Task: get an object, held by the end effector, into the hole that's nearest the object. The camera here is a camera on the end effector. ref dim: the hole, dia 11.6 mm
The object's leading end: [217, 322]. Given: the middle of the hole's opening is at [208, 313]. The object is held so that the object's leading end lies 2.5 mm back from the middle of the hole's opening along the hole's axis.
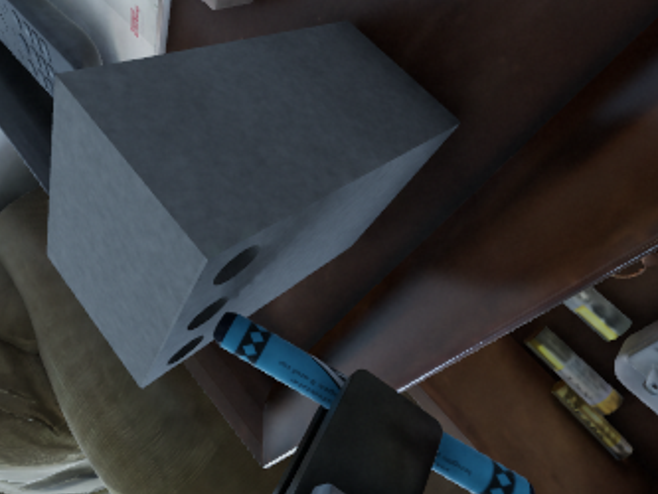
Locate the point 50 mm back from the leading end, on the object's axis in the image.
[415, 437]

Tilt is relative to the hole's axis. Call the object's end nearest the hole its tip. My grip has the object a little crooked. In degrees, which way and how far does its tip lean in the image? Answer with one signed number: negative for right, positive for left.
21.4°

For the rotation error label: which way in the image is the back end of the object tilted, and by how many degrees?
Right, 21.4°

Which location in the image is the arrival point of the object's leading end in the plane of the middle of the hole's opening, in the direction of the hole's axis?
[210, 314]

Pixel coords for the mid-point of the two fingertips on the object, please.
[383, 410]

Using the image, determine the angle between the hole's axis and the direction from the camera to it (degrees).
78.0 degrees

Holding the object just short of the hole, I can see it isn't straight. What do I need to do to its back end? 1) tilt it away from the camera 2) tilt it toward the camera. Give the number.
2

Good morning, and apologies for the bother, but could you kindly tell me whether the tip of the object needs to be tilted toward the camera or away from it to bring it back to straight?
Away
